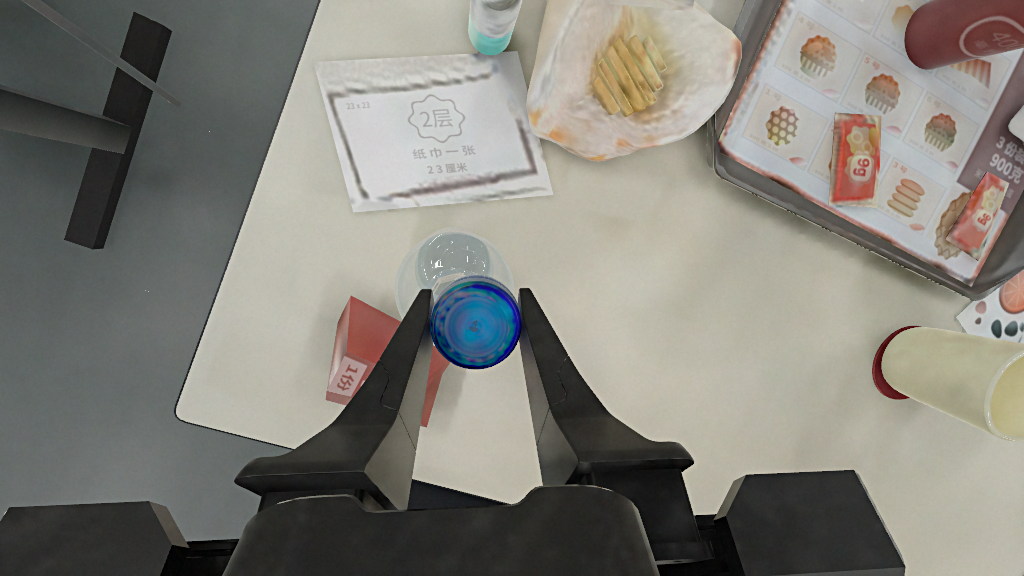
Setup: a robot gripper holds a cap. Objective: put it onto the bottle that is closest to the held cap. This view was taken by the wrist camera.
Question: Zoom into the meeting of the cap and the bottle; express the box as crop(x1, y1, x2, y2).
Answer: crop(360, 210, 530, 380)
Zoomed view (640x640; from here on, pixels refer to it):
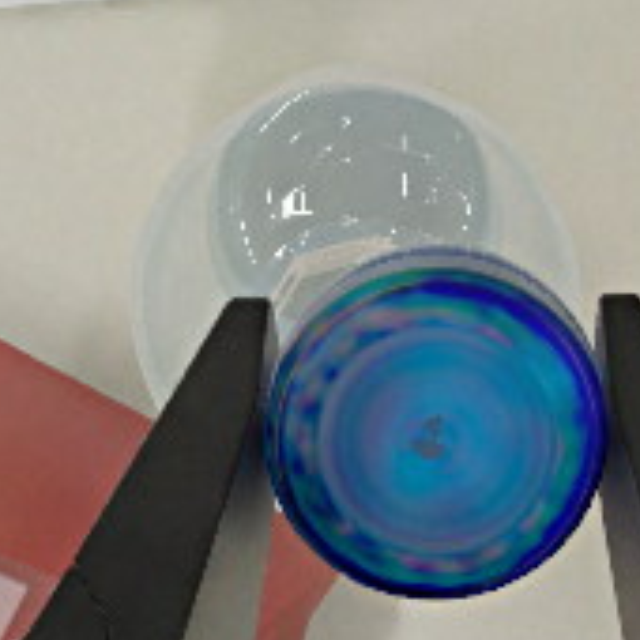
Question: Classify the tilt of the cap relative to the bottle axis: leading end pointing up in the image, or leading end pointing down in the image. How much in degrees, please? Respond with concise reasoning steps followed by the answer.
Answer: Leading end at (438, 401)
10 mm back along its center line: (437, 426)
If it were straight, that would be at (444, 426)
The difference has a component of 0.1 px down in the image
At about 10.28 px/mm, that's 0.1 / 10.28 = 0.0 mm
Its tail end leans asin(0.0 / 10) = 0° that way
So: 0°
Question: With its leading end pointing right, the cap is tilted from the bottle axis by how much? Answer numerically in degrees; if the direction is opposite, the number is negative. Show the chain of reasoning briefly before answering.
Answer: Leading end at (438, 401)
10 mm back along its center line: (437, 426)
If it were straight, that would be at (444, 426)
The difference has a component of 6.8 px left
At about 10.61 px/mm, that's 6.8 / 10.61 = 0.6 mm
Its tail end leans asin(0.6 / 10) = 3° that way, so its leading end points right
So: 3
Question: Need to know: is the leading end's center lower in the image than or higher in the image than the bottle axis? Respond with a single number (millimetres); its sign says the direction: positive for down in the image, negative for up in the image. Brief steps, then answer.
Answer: Leading end at (438, 401), bottle at (363, 356)
Gap along the axis ≈ 37.4 mm
Pushed straight on, it lands at (421, 330)
Its miss has a component of 24.0 px up in the image
Scale that way ≈ 7.87 px/mm
Offset = 24.0 / 7.87 = 3.0 mm
So: -3.0
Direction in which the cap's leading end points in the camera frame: [-0.08, -0.17, 0.98]
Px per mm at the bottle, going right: 8.1
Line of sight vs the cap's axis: 14°
